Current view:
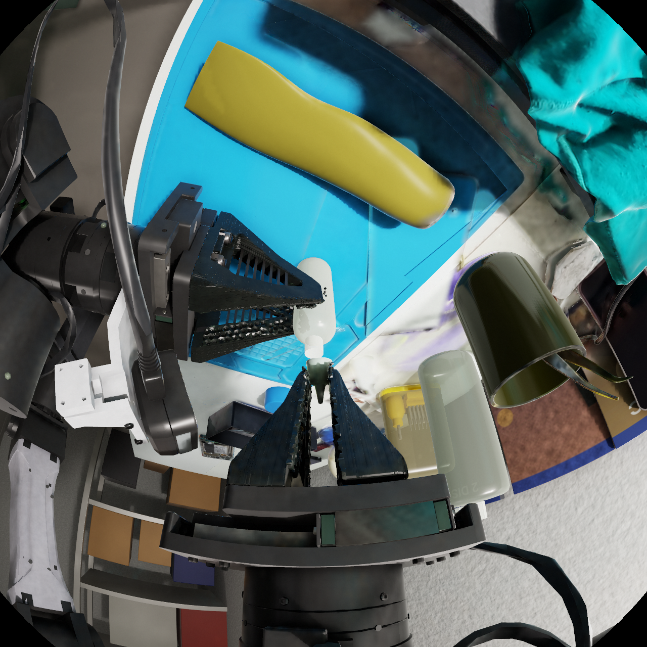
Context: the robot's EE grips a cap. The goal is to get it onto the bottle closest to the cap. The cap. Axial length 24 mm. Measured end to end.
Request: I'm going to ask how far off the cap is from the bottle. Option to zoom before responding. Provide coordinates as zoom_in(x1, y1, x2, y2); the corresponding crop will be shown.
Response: zoom_in(270, 340, 370, 440)
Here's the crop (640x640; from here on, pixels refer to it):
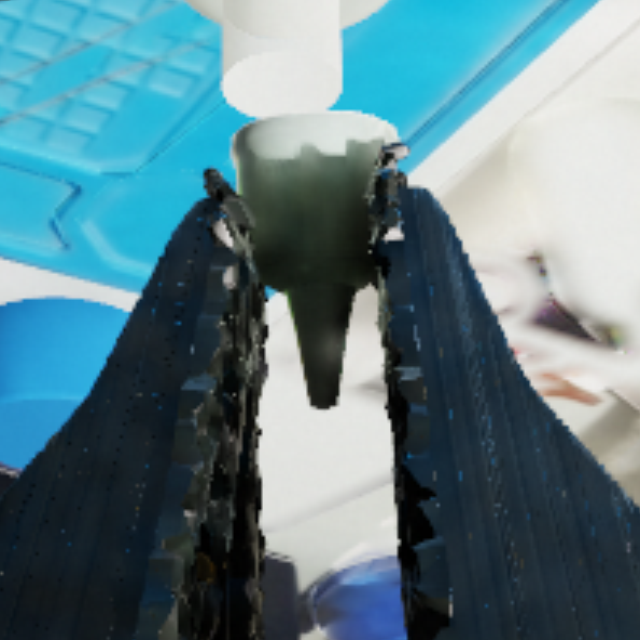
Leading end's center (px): (314, 139)
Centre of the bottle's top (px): (281, 86)
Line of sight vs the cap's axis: 70 degrees
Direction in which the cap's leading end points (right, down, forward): [-0.04, -0.89, 0.45]
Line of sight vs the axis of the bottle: 55 degrees
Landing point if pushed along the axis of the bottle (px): (313, 89)
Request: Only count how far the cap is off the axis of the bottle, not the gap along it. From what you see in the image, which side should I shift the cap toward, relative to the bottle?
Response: The left
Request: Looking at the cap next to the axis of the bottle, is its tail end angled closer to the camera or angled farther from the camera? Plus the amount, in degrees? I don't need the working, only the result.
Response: Farther, 14 degrees
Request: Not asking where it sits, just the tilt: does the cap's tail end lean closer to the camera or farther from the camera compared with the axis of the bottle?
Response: Farther
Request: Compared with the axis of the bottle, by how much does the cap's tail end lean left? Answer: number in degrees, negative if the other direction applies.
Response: -1
